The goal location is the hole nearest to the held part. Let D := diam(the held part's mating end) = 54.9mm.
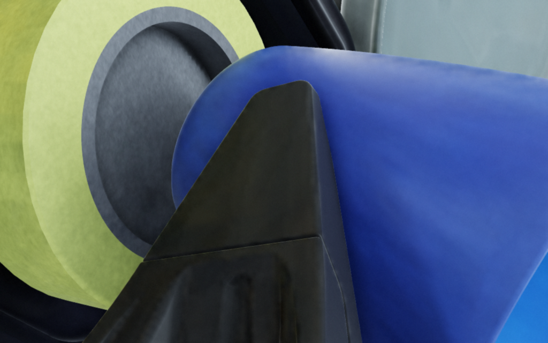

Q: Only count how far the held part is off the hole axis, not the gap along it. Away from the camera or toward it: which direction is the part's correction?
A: Toward the camera.
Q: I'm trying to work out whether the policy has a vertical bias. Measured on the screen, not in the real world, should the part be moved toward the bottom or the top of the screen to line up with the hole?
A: Top
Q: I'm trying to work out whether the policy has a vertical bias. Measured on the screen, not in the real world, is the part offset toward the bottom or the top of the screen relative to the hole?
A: Bottom
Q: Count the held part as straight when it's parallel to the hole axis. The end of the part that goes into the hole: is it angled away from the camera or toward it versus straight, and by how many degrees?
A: Away from the camera, 8°
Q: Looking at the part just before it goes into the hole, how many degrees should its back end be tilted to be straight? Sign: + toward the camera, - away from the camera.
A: -8°
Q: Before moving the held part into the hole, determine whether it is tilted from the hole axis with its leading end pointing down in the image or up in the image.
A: Up
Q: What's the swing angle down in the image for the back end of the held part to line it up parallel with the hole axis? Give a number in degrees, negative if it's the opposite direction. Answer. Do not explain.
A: -21
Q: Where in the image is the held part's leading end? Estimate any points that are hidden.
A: (249, 145)
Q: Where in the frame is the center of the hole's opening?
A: (183, 136)
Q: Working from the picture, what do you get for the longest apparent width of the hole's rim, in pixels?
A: 228 px
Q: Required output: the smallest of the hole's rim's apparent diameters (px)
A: 153 px
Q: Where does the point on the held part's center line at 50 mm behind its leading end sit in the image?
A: (419, 241)
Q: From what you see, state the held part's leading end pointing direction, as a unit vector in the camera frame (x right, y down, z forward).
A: [-0.69, -0.40, 0.60]
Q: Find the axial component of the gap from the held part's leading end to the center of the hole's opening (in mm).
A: 15.9 mm
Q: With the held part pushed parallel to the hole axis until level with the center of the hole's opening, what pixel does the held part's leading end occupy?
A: (200, 144)
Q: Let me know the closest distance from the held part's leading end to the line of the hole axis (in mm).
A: 6.7 mm
